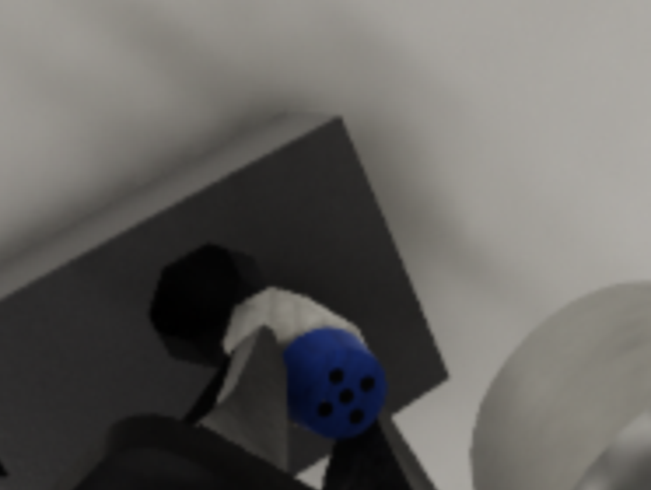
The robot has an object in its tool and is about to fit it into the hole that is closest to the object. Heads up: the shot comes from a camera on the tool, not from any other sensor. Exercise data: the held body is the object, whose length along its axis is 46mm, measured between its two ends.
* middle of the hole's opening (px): (211, 307)
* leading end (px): (271, 336)
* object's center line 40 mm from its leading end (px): (334, 387)
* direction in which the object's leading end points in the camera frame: [-0.31, -0.13, 0.94]
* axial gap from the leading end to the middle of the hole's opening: 8.6 mm
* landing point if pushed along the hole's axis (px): (259, 327)
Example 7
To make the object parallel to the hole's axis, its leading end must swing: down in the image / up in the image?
up
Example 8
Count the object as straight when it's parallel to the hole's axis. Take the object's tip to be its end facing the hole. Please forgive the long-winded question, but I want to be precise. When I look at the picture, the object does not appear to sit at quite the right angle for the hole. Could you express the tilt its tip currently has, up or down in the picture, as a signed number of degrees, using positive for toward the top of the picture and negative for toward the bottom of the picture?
-2°
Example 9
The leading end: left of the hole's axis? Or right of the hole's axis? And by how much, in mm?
right, 11.6 mm
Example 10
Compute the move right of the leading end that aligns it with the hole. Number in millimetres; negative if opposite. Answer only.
-11.6
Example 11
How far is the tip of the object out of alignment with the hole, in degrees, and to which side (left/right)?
3 degrees, right
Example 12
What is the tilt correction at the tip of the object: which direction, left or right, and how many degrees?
Left, 3°
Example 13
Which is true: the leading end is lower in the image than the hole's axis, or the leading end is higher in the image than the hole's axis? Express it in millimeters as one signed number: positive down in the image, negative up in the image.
5.9
